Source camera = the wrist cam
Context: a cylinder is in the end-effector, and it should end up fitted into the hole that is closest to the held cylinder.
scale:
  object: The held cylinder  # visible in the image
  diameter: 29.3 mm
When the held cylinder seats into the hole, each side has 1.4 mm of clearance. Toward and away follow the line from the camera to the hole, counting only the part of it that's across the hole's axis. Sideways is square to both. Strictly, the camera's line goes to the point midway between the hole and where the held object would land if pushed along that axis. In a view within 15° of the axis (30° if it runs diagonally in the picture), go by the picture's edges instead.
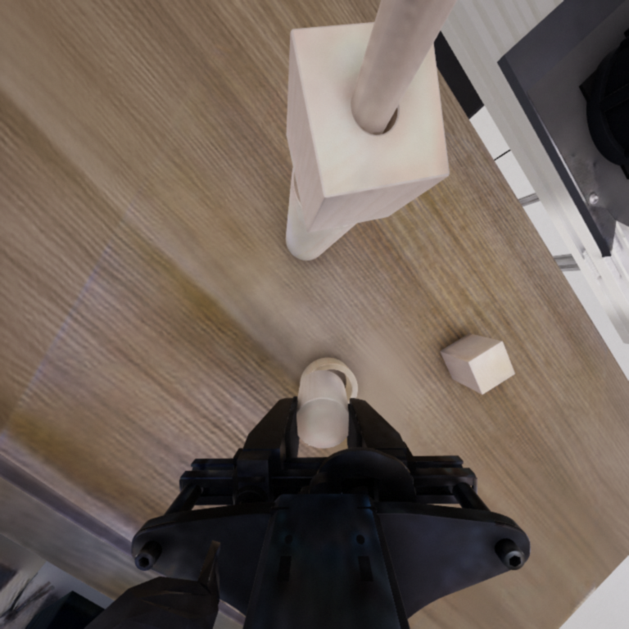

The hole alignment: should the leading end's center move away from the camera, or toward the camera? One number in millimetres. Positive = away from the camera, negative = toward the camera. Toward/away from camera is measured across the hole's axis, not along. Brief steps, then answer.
Leading end at (322, 391), hole at (330, 391)
Gap along the axis ≈ 17.6 mm
Pushed straight in, it lands at (317, 380)
Its miss has a component of 15.8 px toward the camera
Scale that way ≈ 1.3 px/mm
Offset = 15.8 / 1.3 = 12.2 mm
Answer: +12.2
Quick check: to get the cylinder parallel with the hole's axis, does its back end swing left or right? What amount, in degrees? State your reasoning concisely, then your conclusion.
Leading end at (322, 391)
30 mm back along its center line: (322, 423)
If it were straight, that would be at (333, 417)
The difference has a component of 11.7 px left
At about 2.0 px/mm, that's 11.7 / 2.0 = 5.8 mm
Its back end leans asin(5.8 / 30) = 11° that way, so its leading end points right
Answer: 11° right
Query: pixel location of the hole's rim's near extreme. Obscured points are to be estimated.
(321, 371)
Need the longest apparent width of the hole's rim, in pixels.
46
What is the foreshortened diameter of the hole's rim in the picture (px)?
42
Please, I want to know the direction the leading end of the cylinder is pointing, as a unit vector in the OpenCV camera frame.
[0.02, -0.20, 0.98]
